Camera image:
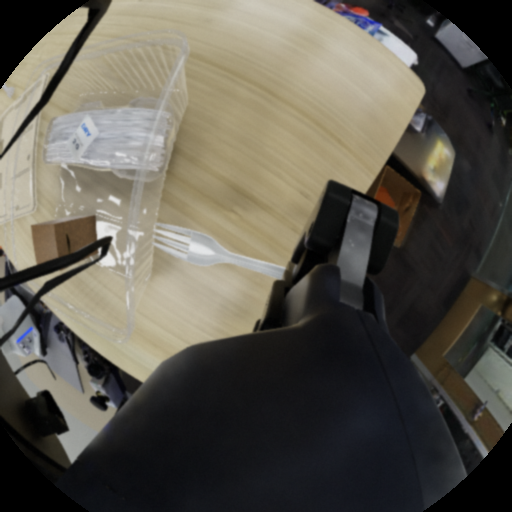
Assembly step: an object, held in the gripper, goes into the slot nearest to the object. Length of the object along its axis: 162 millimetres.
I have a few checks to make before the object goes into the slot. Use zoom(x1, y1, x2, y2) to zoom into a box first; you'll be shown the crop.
zoom(10, 90, 320, 400)
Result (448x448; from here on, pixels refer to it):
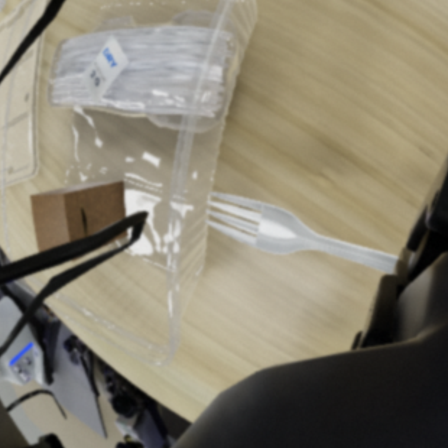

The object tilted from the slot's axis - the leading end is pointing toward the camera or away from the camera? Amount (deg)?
2° away

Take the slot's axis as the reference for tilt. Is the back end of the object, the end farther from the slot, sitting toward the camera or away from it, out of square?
Toward the camera

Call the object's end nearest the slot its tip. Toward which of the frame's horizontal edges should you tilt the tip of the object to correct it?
Toward the bottom edge

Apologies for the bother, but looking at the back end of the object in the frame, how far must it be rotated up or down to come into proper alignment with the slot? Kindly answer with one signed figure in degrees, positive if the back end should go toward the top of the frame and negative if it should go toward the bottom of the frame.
+15°

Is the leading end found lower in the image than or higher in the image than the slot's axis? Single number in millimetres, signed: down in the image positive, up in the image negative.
-14.5

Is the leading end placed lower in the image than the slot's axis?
no

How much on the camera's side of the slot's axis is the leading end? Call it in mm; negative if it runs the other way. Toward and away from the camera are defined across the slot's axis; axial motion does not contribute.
10.1
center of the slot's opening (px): [85, 223]
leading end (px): [206, 206]
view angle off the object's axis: 61°
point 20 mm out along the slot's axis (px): [100, 224]
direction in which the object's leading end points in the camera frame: [-0.95, -0.31, 0.00]
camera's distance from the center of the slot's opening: 27.2 cm
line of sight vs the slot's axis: 40°
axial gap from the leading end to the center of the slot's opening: 123.8 mm
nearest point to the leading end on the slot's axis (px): [212, 230]
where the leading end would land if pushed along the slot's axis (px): [76, 204]
